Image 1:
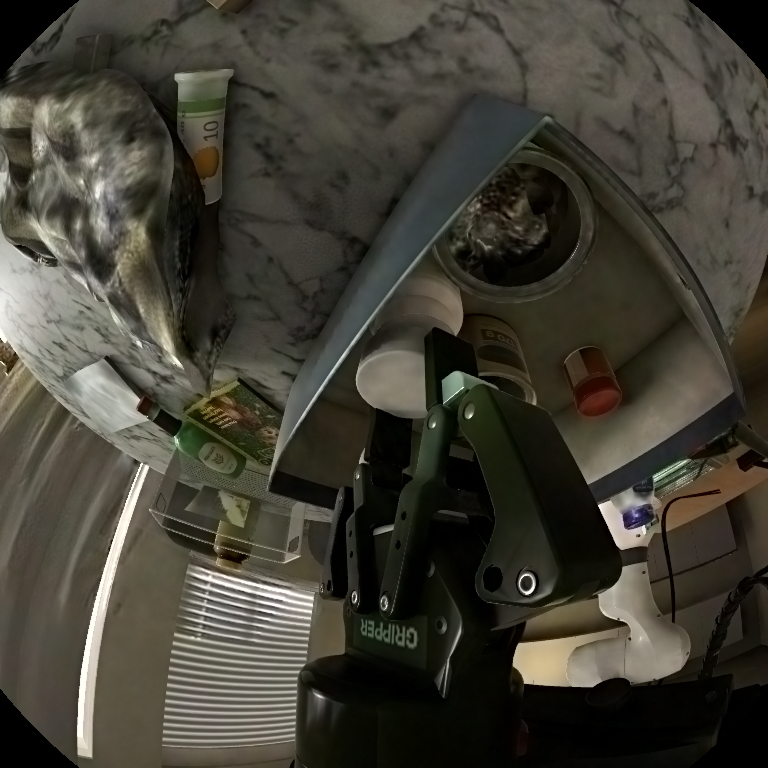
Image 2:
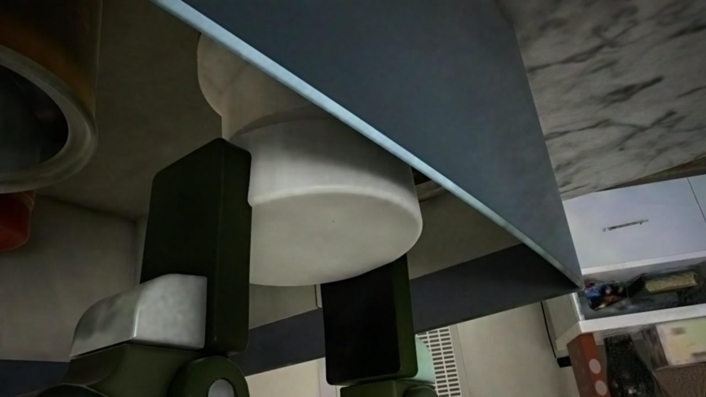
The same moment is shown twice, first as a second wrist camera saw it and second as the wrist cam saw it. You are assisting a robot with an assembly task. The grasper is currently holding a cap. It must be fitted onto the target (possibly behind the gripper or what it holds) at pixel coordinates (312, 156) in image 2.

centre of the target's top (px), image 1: (414, 347)
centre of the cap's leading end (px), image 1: (410, 363)
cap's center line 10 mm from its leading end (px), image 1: (408, 380)
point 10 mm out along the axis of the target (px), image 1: (414, 362)
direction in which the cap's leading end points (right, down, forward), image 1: [0.14, -0.77, 0.62]
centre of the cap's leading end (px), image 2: (305, 183)
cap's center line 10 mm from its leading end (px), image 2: (310, 223)
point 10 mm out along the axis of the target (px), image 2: (316, 194)
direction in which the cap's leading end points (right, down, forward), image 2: [-0.13, -0.87, 0.48]
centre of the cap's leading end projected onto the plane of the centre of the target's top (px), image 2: (302, 151)
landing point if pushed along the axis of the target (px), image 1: (410, 351)
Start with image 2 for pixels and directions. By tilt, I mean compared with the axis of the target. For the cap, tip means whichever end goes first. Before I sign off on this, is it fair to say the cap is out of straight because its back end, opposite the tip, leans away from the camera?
No
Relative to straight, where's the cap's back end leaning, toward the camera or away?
It's leaning toward the camera.
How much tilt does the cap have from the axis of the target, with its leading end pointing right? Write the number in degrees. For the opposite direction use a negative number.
-1
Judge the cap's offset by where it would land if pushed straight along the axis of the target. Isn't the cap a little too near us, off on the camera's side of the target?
Yes
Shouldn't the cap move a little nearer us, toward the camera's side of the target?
No
